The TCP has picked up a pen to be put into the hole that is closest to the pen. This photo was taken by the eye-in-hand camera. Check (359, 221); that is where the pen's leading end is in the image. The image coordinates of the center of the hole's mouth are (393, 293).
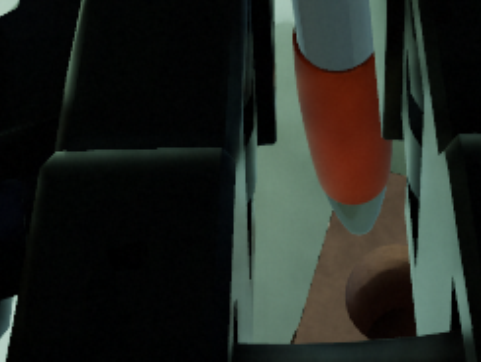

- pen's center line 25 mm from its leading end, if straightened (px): (342, 150)
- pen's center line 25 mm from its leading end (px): (351, 144)
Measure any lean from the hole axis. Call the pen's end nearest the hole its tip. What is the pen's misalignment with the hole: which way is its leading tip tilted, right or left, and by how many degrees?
Left, 3 degrees
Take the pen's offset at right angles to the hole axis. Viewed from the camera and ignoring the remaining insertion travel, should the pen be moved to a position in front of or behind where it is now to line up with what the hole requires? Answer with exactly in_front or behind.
in_front
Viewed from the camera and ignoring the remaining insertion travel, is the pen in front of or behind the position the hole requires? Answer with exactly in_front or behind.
behind
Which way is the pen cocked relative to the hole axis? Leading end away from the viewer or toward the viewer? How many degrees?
1° toward
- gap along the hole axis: 24.5 mm
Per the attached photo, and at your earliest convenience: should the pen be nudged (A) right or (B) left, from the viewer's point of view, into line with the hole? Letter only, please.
A
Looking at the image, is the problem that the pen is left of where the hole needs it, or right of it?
It's left of it.
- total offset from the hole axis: 3.7 mm
